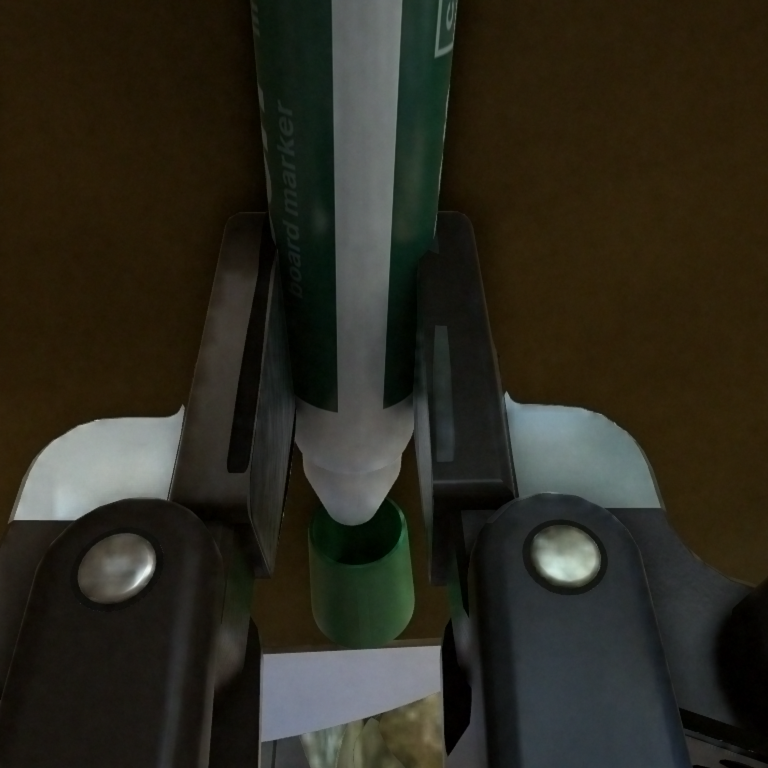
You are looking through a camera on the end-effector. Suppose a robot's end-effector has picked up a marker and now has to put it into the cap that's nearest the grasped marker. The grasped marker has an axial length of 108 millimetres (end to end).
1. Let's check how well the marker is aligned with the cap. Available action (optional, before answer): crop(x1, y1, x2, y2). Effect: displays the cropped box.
crop(110, 220, 540, 650)
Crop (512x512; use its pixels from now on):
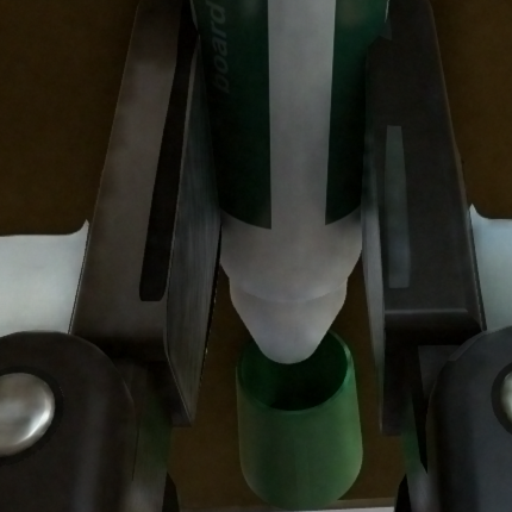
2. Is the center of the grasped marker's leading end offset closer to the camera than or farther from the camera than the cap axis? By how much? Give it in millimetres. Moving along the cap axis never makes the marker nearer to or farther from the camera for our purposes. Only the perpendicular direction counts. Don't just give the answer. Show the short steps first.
Leading end at [288, 338], cap at [294, 364]
Gap along the axis ≈ 5.4 mm
Pushed straight in, it lands at [290, 363]
Its miss has a component of 1.2 px farther from the camera
Scale that way ≈ 5.97 px/mm
Offset = 1.2 / 5.97 = 0.2 mm
Final answer: farther, 0.2 mm
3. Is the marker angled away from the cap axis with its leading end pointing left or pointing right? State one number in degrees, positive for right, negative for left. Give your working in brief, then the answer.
Leading end at [288, 338]
30 mm back along its center line: [289, 162]
If it were straight, that would be at [273, 162]
The difference has a component of 15.9 px right
At about 9.35 px/mm, that's 15.9 / 9.35 = 1.7 mm
Its tail end leans asin(1.7 / 30) = 3° that way, so its leading end points left
Final answer: -3
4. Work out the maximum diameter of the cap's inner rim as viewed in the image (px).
107 px
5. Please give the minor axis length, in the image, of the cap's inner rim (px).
87 px
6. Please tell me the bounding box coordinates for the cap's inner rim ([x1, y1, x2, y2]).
[241, 323, 347, 410]
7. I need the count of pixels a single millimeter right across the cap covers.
7.3
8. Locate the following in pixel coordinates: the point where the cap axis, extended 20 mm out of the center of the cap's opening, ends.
[286, 263]
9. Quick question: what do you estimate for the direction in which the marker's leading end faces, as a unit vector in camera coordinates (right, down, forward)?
[-0.04, 0.76, 0.65]
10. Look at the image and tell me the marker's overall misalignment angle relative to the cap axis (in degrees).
3 deg
